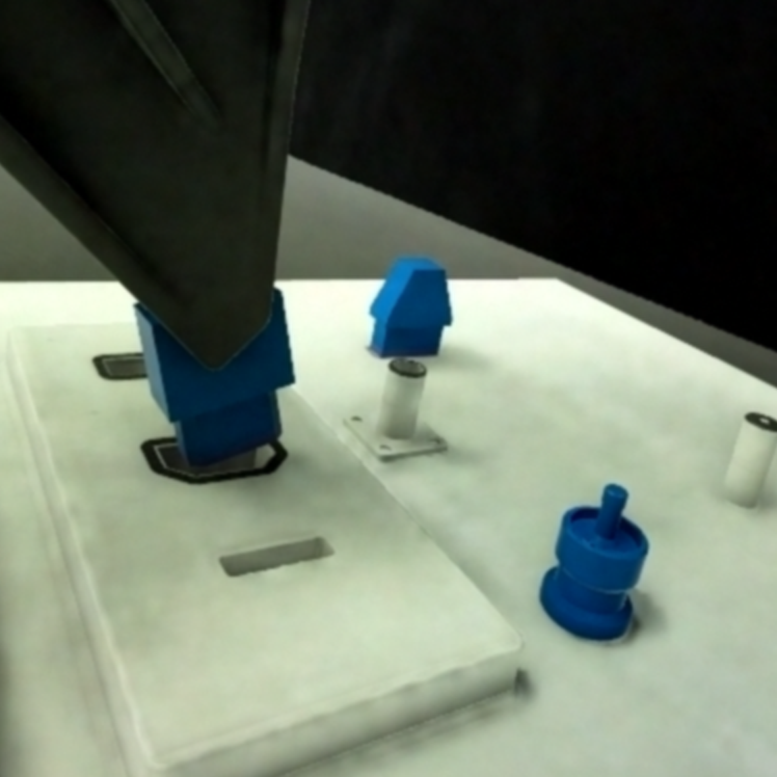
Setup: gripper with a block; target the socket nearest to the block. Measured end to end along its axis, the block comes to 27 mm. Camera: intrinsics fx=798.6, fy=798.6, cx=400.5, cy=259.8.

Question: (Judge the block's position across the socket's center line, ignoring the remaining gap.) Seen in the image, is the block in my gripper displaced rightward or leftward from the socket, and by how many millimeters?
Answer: Rightward, 2 mm

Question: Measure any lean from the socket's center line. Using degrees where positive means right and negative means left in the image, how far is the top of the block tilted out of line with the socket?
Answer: -15°

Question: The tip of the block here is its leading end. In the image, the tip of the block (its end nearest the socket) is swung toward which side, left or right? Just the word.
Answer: right

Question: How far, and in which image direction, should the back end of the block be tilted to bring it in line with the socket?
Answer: 15° to the right

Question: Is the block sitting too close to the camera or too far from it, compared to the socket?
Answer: Too close

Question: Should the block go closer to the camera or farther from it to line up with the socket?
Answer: Farther

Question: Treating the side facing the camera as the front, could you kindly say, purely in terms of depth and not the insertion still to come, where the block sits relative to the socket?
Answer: In front of it
